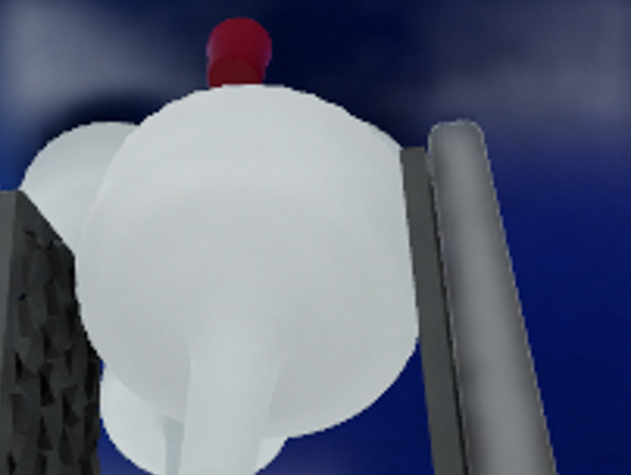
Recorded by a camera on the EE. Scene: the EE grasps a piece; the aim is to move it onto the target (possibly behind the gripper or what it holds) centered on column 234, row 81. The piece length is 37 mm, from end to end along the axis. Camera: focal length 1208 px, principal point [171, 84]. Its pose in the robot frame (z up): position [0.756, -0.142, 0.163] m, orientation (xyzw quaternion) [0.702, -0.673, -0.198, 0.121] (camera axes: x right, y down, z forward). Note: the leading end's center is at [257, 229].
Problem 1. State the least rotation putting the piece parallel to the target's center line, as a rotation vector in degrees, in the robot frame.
[2, -1, 0]
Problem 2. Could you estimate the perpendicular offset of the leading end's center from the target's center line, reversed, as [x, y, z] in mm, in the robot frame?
[4.1, 4.3, 0.0]
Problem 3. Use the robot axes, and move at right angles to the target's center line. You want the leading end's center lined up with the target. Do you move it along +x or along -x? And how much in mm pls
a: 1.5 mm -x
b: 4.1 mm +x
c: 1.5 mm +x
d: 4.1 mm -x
b
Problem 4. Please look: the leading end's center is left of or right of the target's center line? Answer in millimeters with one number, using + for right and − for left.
+4.5
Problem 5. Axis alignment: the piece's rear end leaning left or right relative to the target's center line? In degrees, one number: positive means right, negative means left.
-2
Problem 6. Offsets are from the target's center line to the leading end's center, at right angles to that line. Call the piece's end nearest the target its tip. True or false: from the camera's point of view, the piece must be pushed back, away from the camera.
False
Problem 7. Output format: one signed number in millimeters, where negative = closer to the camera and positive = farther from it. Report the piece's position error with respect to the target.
3.8
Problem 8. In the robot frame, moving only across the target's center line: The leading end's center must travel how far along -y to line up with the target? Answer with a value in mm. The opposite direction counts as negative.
-4.3
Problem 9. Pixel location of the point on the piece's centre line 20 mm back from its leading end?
[237, 349]
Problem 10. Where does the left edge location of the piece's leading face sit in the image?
[98, 205]
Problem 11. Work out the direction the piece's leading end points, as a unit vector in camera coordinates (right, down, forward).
[0.15, -0.41, 0.90]
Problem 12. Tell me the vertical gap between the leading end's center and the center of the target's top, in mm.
26.1
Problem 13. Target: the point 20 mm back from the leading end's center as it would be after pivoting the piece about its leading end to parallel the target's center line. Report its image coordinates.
[245, 354]
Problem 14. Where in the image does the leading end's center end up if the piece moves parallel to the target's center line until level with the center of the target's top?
[268, 113]
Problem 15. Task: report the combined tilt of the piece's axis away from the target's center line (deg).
2
